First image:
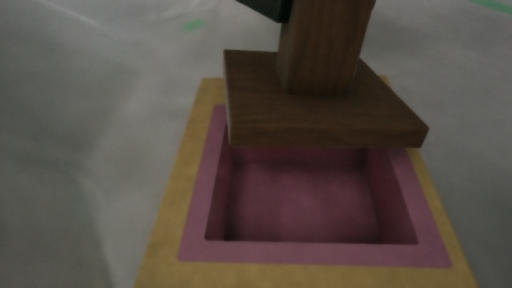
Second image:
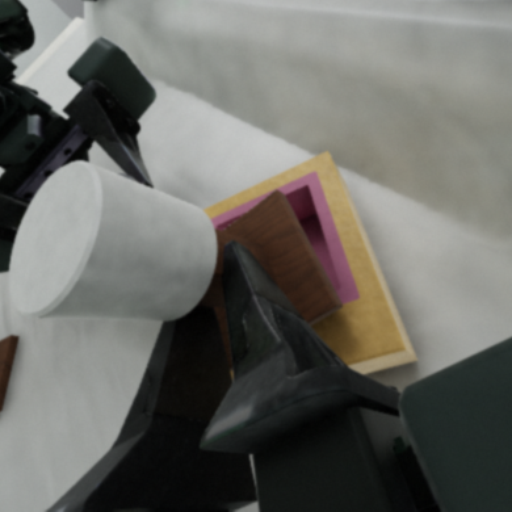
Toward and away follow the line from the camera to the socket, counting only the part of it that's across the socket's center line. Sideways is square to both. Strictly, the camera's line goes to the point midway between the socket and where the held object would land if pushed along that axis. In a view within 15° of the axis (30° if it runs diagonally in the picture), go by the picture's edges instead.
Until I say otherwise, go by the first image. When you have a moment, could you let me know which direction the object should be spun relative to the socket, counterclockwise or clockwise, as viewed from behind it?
Clockwise
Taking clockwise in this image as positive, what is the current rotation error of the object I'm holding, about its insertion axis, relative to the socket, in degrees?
-9°
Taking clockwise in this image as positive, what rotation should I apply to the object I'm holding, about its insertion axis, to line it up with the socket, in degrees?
+9°
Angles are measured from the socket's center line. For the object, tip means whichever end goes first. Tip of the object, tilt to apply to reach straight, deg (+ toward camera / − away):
-9°
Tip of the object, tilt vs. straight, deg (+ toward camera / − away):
9°
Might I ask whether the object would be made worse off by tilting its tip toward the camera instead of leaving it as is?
Yes
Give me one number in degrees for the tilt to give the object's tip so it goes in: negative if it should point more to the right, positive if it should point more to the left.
-7°
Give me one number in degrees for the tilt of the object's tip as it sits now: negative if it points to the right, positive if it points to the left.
+7°
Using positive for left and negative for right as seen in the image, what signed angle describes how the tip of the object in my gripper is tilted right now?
7°
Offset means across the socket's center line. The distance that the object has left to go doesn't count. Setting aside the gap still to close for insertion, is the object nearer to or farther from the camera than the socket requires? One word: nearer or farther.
farther
